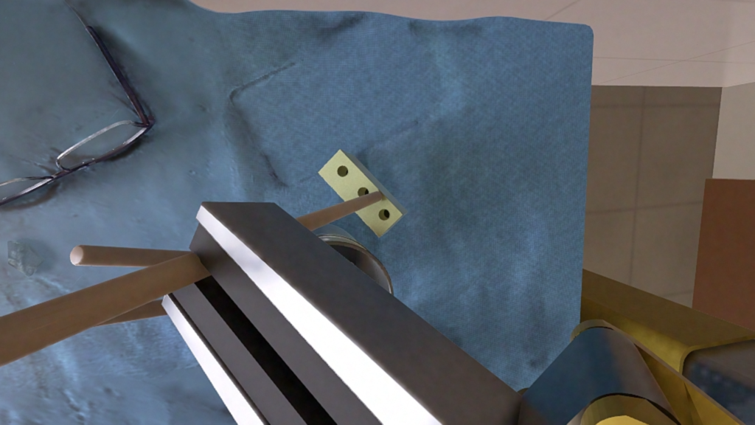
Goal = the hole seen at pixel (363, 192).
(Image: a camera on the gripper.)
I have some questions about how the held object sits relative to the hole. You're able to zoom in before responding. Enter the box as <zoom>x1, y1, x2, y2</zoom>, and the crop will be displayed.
<zoom>310, 140, 410, 240</zoom>
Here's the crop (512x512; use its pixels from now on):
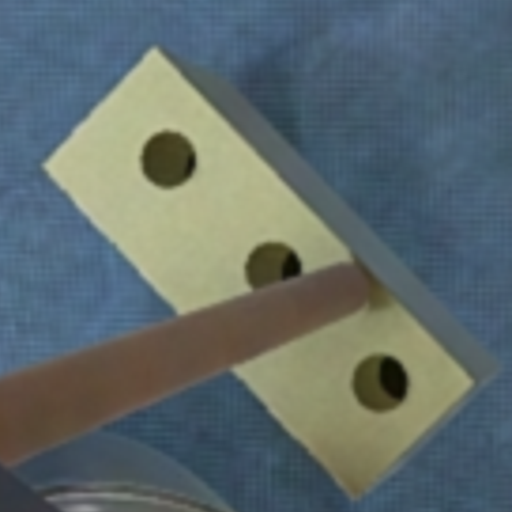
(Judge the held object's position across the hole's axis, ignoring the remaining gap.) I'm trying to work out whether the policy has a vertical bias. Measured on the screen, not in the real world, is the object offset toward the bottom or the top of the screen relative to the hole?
Bottom
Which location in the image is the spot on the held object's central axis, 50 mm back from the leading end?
(202, 344)
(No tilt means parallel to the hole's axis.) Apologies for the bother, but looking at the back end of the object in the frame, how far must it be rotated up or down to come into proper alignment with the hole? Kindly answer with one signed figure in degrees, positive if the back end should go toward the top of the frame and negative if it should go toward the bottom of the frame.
+6°
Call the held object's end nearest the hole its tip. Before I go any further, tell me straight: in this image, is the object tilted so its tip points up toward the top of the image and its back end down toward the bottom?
Yes
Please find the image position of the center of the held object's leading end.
(344, 288)
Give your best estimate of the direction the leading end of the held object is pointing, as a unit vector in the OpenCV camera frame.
[0.28, -0.16, 0.95]
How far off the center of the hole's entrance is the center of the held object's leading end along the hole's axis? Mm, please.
Unclear when looking along the axis: probably 0 to 11 mm. A side view would settle it.
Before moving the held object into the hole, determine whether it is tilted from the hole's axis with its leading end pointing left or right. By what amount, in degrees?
right, 6°
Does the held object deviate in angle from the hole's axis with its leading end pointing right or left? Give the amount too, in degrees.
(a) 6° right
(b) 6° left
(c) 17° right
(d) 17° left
a
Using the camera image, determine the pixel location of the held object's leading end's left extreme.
(318, 288)
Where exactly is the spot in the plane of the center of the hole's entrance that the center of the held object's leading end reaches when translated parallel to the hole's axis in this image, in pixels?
(346, 288)
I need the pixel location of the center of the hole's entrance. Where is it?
(273, 270)
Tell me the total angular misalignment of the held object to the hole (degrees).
9°
